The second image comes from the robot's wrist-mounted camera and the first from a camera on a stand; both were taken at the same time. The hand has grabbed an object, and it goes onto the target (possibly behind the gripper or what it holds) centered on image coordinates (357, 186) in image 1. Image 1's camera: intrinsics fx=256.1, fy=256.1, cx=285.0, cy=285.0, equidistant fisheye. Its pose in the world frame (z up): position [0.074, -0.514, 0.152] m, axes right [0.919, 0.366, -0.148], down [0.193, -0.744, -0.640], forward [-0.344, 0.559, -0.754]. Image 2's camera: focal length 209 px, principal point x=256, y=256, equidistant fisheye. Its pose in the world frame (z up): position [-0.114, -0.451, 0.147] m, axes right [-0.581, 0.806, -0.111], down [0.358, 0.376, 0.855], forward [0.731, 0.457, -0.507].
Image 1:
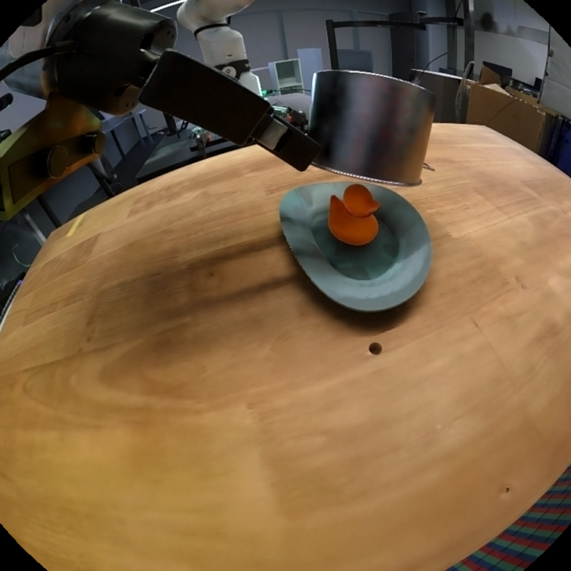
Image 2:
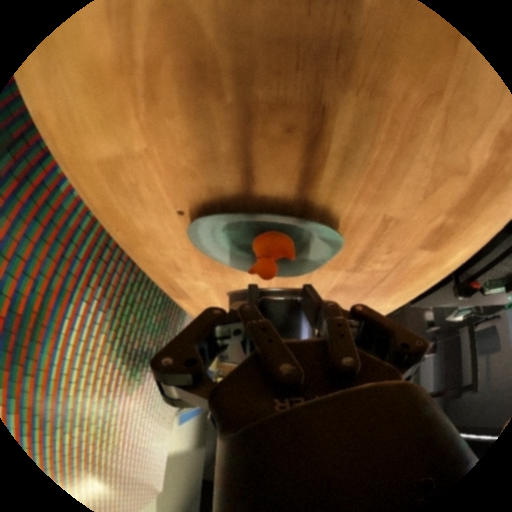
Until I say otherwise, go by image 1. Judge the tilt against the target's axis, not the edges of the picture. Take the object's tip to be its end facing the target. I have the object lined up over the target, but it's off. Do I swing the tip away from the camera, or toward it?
Away from the camera.
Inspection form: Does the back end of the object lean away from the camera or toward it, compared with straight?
The back end leans 12° away from the camera.
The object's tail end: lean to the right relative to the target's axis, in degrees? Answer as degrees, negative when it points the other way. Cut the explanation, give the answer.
9
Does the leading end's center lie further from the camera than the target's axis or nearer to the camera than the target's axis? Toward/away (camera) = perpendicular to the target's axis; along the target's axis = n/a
Further
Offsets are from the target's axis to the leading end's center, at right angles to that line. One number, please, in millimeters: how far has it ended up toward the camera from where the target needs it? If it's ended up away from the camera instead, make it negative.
-11 mm
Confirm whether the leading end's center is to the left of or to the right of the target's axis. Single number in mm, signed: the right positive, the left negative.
4
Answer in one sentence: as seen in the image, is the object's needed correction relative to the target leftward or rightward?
Its needed correction is leftward.
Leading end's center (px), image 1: x=362, y=166
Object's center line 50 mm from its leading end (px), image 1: x=372, y=105
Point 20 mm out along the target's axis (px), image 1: x=357, y=163
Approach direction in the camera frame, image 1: [0.15, 0.64, 0.75]
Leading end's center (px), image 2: x=271, y=293
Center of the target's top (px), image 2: x=266, y=278
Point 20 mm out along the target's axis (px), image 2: x=264, y=296
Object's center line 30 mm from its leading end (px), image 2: x=272, y=321
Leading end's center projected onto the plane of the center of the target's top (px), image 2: x=272, y=282
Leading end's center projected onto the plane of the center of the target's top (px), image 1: x=362, y=180
